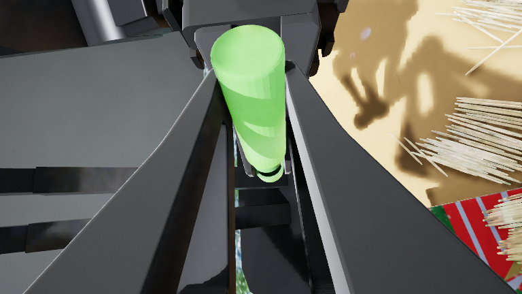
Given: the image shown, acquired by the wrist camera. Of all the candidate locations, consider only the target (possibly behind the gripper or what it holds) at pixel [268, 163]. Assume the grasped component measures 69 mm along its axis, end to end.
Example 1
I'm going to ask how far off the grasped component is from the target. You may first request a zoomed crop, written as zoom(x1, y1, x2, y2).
zoom(190, 90, 320, 220)
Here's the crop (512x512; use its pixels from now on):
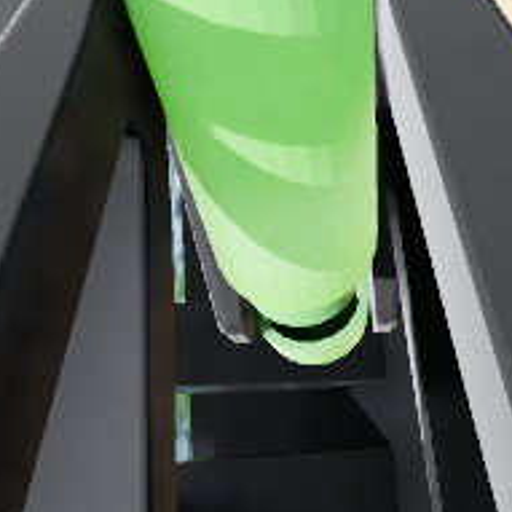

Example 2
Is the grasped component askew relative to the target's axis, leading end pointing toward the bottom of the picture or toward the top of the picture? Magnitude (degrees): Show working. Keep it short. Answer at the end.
Leading end at (301, 271)
50 mm back along its center line: (255, 20)
If it were straight, that would be at (268, 156)
The difference has a component of 143.3 px toward the top of the picture
At about 12.12 px/mm, that's 143.3 / 12.12 = 11.8 mm
Its tail end leans asin(11.8 / 50) = 14° that way, so its leading end points toward the bottom of the picture
Final answer: 14° down

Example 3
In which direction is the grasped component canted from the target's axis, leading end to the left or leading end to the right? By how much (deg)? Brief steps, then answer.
Leading end at (301, 271)
50 mm back along its center line: (255, 20)
If it were straight, that would be at (268, 156)
The difference has a component of 15.2 px to the left
At about 12.79 px/mm, that's 15.2 / 12.79 = 1.2 mm
Its tail end leans asin(1.2 / 50) = 1° that way, so its leading end points to the right
Final answer: 1° right

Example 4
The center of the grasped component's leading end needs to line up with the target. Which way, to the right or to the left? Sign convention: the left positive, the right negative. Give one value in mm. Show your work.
Leading end at (301, 271), target at (307, 289)
Gap along the axis ≈ 25.9 mm
Pushed straight in, it lands at (309, 301)
Its miss has a component of 2.1 px to the right
Scale that way ≈ 6.62 px/mm
Offset = 2.1 / 6.62 = 0.3 mm
Final answer: 0.3

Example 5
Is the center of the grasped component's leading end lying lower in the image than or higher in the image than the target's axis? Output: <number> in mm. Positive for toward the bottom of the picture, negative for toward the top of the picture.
1.8
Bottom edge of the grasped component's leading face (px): (300, 326)
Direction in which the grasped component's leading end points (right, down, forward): [0.09, 0.44, 0.89]
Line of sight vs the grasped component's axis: 24°
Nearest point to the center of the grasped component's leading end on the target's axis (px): (298, 257)
